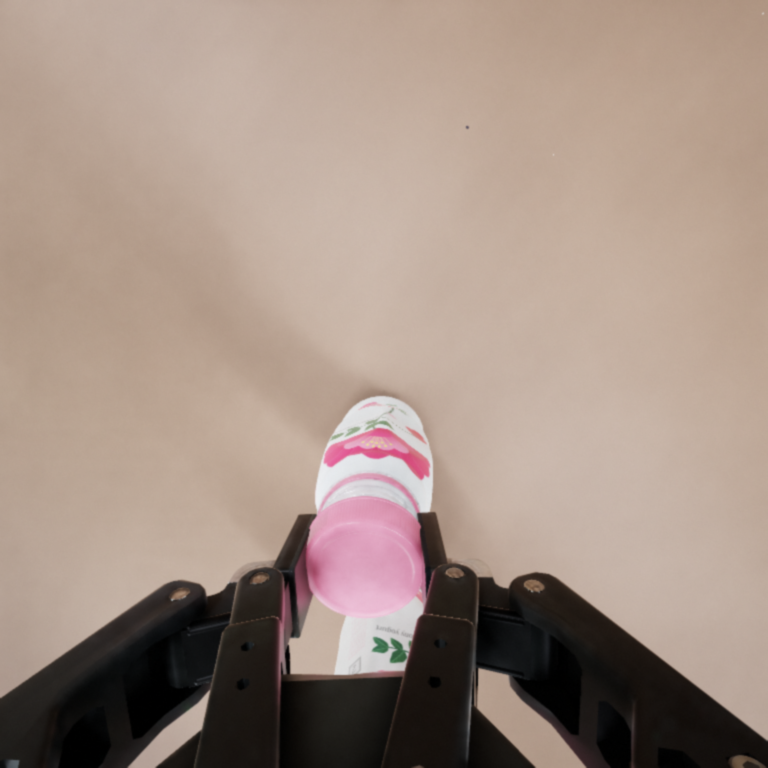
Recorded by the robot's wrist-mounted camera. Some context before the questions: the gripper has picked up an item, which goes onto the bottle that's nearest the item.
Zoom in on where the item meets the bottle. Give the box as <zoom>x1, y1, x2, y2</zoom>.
<zoom>290, 470, 470, 650</zoom>
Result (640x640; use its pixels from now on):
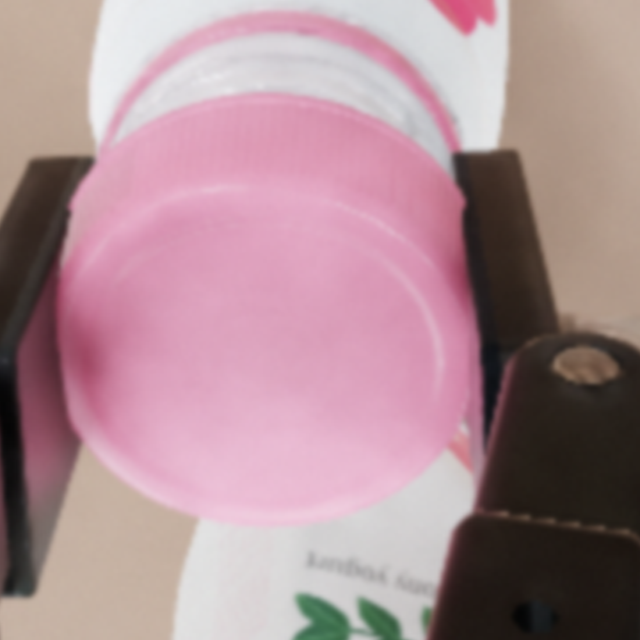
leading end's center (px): (270, 275)
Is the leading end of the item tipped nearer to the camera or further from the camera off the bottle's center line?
nearer
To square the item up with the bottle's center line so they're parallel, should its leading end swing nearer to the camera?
no
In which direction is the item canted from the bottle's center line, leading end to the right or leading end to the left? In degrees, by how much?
3° left
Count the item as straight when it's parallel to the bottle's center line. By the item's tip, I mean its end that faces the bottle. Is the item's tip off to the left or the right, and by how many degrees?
The left, 3°
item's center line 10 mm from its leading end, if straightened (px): (263, 325)
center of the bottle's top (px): (272, 251)
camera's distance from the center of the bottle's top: 16.3 cm
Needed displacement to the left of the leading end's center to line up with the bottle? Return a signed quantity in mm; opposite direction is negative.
0.1
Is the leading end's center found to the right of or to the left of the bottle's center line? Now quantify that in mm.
0.1 mm right
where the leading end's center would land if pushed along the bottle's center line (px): (273, 251)
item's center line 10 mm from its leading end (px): (264, 351)
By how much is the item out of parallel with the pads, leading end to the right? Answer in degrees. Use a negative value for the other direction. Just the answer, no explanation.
0
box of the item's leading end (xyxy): [58, 91, 484, 443]
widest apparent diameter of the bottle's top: 348 px
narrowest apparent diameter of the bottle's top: 335 px
